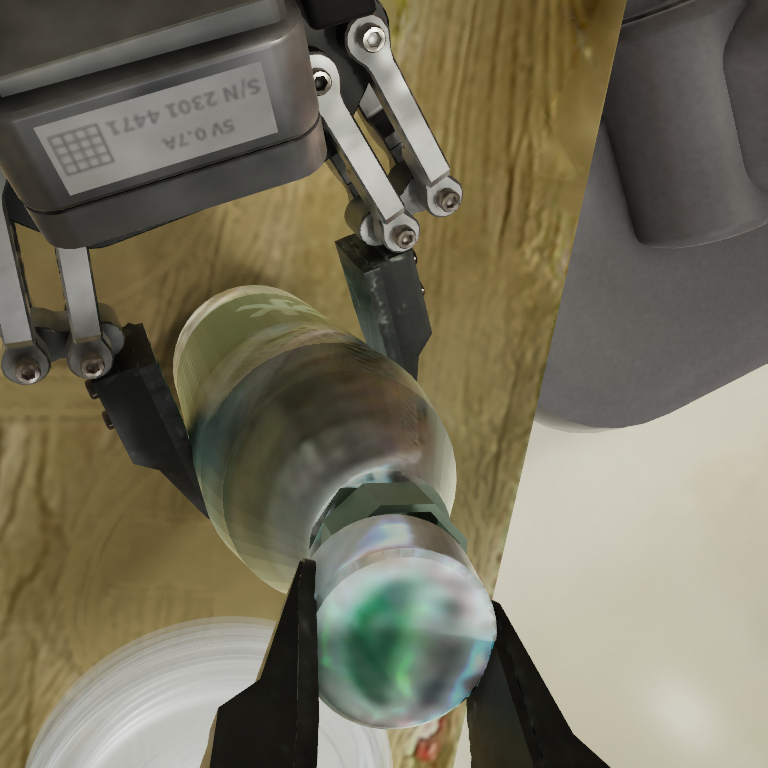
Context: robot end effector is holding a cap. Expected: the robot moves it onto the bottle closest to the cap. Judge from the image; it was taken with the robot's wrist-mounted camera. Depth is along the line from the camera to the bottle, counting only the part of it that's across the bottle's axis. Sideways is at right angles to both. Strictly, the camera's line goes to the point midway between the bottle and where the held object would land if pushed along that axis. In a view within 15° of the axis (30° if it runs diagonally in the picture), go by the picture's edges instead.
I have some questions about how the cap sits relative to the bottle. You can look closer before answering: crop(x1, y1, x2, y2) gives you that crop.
crop(240, 400, 520, 680)
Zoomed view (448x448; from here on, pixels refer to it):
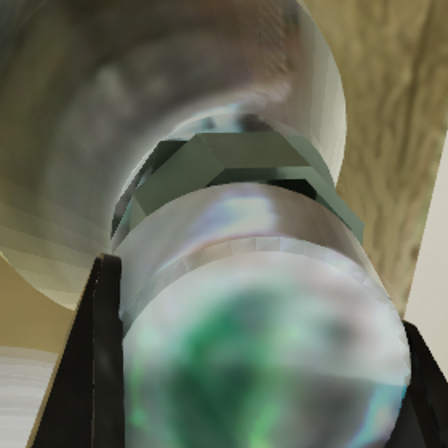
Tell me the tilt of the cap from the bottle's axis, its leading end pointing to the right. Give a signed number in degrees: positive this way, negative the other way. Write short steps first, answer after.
Leading end at (235, 317)
10 mm back along its center line: (251, 368)
If it were straight, that would be at (266, 365)
The difference has a component of 13.6 px to the left
At about 10.45 px/mm, that's 13.6 / 10.45 = 1.3 mm
Its rear end leans asin(1.3 / 10) = 7° that way, so its leading end points to the right
Answer: 7
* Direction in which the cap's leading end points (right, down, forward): [-0.15, -0.25, 0.96]
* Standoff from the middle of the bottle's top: 5.5 mm
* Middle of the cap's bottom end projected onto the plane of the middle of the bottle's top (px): (220, 293)
